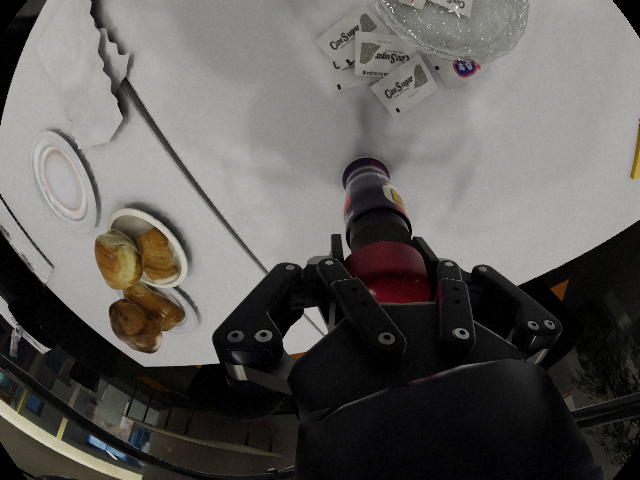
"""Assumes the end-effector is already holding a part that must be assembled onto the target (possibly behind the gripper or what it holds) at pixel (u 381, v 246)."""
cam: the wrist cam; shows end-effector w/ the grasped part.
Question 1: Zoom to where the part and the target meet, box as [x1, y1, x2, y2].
[310, 170, 440, 300]
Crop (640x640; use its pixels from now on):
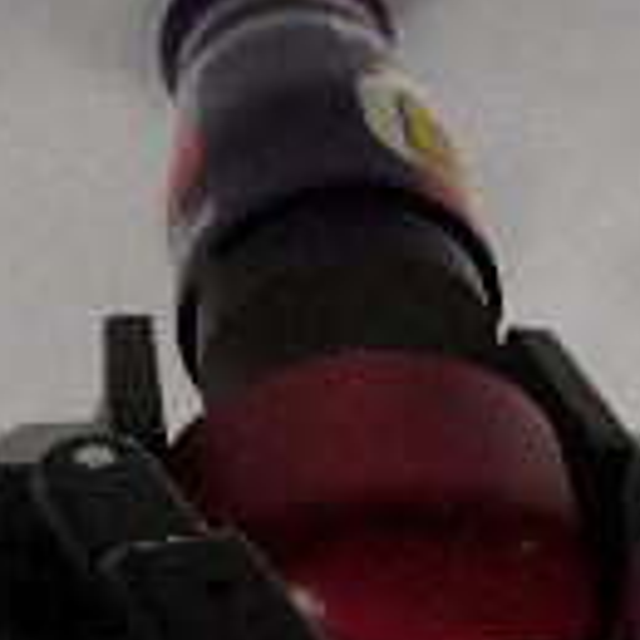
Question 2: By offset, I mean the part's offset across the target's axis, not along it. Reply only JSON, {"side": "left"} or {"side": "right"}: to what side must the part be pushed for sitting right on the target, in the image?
{"side": "right"}
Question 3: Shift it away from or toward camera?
Away
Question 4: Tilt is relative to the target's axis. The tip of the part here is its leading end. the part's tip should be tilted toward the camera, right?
no
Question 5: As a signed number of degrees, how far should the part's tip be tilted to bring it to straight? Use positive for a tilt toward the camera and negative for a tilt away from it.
-3°
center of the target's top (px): (352, 376)
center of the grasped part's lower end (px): (355, 509)
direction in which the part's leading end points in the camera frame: [0.04, -0.65, 0.76]
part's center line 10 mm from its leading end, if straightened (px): (365, 571)
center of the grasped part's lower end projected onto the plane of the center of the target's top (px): (328, 361)
